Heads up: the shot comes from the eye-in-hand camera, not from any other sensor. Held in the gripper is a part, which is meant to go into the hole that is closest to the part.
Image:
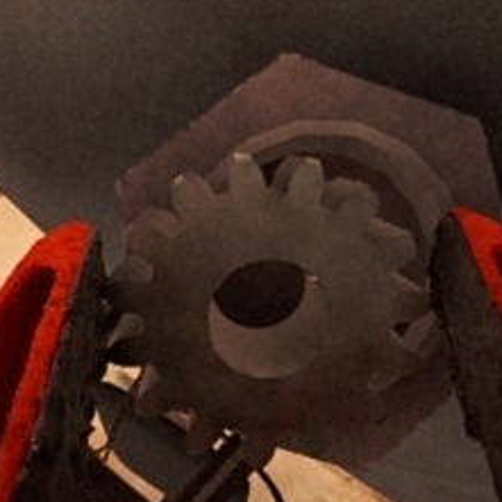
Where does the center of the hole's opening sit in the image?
[325, 258]
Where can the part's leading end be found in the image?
[257, 283]
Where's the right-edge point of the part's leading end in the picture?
[389, 277]
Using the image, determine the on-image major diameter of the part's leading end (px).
264 px
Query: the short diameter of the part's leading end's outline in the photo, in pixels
251 px
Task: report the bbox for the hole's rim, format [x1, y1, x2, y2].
[194, 134, 451, 385]
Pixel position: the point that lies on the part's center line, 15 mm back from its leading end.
[263, 302]
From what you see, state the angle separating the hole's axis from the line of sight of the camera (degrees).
8.2°
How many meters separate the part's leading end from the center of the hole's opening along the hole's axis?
Hard to tell when looking along the axis: about 0.000 to 0.011 m. A side view would help.
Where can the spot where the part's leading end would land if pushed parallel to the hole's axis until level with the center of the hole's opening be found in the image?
[256, 284]
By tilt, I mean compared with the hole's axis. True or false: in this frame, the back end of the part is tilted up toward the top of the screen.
False
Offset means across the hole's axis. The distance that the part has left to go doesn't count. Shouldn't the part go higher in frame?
Yes
